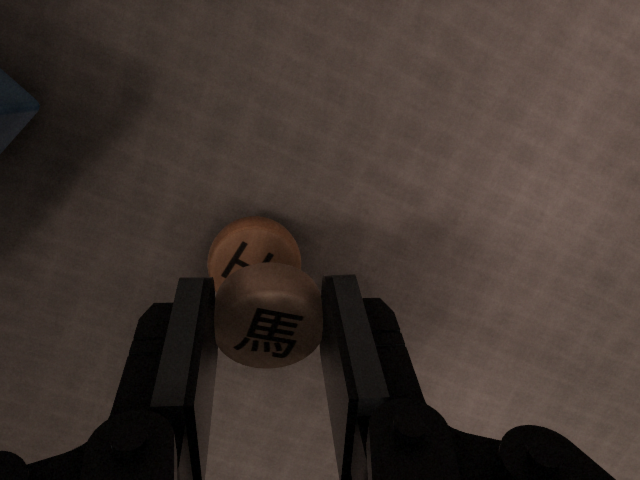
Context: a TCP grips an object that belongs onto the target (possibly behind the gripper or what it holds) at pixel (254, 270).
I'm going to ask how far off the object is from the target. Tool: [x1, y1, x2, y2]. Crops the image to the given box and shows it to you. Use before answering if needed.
[160, 170, 370, 380]
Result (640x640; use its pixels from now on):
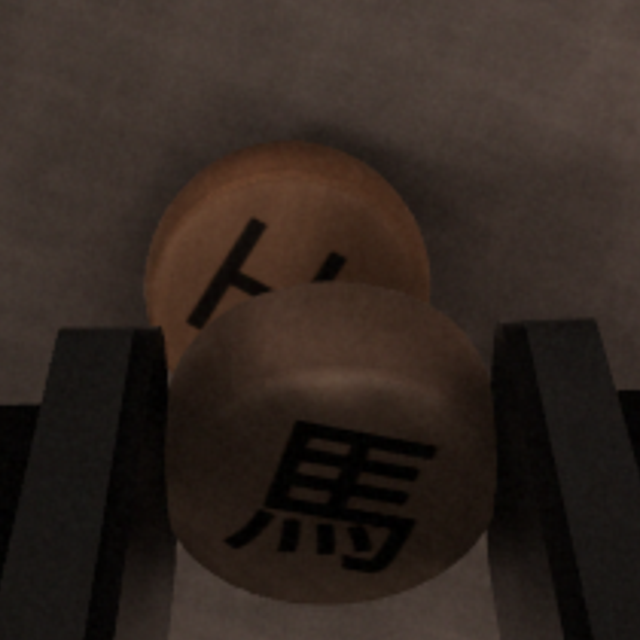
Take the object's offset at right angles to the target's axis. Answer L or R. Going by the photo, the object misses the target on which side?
R
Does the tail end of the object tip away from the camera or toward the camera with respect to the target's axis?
away
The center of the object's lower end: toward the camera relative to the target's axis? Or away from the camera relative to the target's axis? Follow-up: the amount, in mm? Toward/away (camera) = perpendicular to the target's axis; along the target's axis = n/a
toward, 0.5 mm
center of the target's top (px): [289, 307]
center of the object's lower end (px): [330, 398]
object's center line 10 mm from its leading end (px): [332, 495]
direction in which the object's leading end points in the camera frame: [-0.09, -0.61, 0.79]
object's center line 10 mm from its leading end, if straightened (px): [334, 460]
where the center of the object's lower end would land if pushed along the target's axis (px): [324, 300]
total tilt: 18°
